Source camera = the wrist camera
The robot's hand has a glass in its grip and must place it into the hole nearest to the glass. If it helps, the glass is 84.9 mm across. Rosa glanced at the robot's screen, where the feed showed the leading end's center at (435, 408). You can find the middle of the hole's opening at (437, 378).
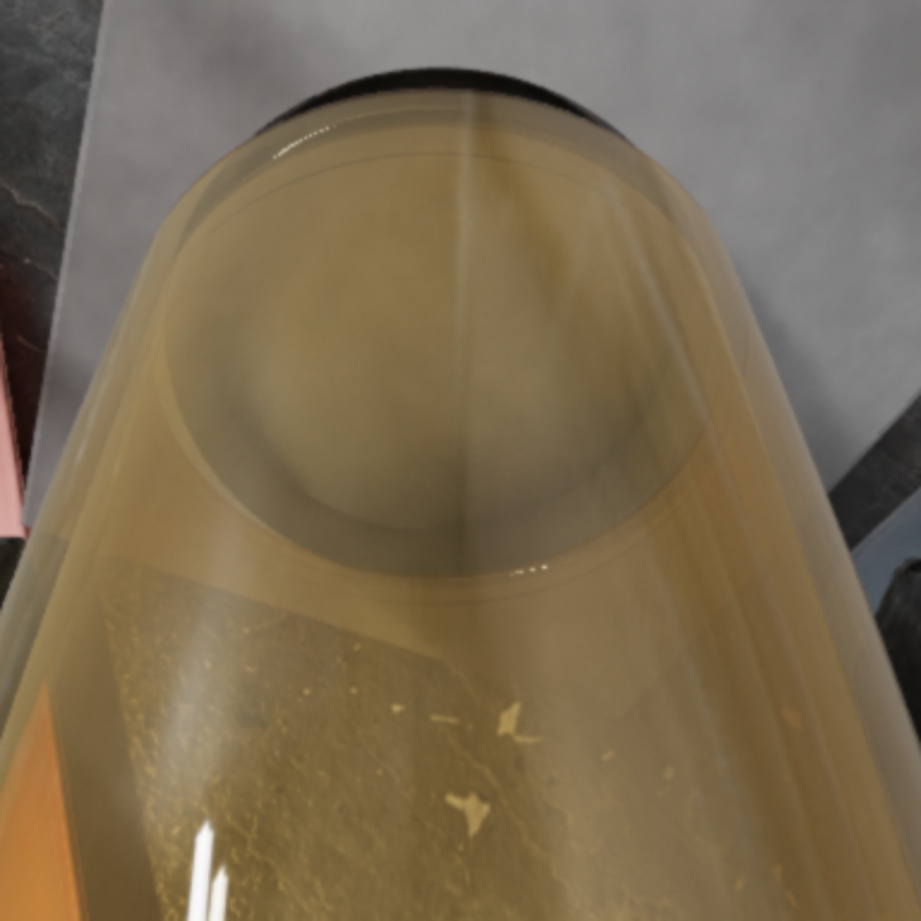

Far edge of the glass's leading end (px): (434, 580)
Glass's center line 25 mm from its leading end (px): (435, 543)
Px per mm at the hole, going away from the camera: 5.7
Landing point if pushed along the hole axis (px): (435, 376)
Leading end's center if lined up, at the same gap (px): (437, 410)
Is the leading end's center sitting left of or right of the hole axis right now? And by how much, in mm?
0 mm
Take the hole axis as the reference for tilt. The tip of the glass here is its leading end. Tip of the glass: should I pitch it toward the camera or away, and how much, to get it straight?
Away, 13°
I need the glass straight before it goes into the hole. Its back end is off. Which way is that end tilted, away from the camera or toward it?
Away from the camera.
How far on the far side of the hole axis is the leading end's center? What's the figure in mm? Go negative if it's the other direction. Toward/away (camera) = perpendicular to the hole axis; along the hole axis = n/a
0
